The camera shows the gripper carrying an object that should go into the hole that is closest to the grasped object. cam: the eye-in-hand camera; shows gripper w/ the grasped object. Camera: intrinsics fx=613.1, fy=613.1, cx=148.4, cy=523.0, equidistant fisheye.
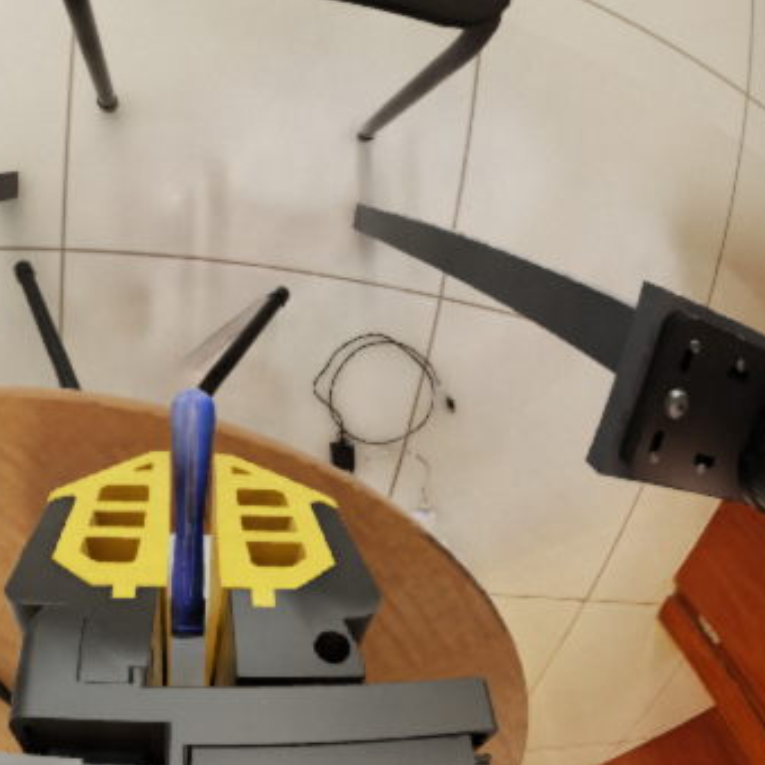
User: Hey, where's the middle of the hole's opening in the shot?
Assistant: (184, 632)

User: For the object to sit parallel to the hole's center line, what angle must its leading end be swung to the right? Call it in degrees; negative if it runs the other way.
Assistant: -0.3

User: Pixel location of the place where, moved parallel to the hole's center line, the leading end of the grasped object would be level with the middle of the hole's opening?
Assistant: (185, 632)

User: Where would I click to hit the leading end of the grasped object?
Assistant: (185, 632)

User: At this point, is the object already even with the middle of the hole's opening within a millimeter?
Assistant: yes

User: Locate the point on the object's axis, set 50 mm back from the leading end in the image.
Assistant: (190, 497)

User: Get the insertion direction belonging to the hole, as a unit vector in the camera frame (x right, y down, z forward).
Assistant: [0.00, 0.83, 0.55]

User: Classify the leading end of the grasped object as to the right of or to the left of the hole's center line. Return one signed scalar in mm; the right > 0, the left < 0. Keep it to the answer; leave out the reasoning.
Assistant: 0.5

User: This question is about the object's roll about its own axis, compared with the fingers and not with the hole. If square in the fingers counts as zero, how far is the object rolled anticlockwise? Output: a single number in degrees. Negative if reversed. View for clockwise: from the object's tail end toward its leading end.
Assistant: -1.3

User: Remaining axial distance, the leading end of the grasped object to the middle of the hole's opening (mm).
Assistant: 0.1 mm

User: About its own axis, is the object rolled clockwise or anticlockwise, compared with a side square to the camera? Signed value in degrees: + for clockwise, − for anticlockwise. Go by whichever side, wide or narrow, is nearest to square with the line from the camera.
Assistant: 0.2

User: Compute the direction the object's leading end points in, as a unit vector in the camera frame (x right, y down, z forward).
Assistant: [0.01, 0.81, 0.58]

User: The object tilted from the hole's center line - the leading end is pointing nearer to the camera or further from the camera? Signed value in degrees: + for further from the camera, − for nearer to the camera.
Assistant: 2.3

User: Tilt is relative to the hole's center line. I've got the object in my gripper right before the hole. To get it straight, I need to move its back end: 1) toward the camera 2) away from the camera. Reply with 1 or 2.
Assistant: 2
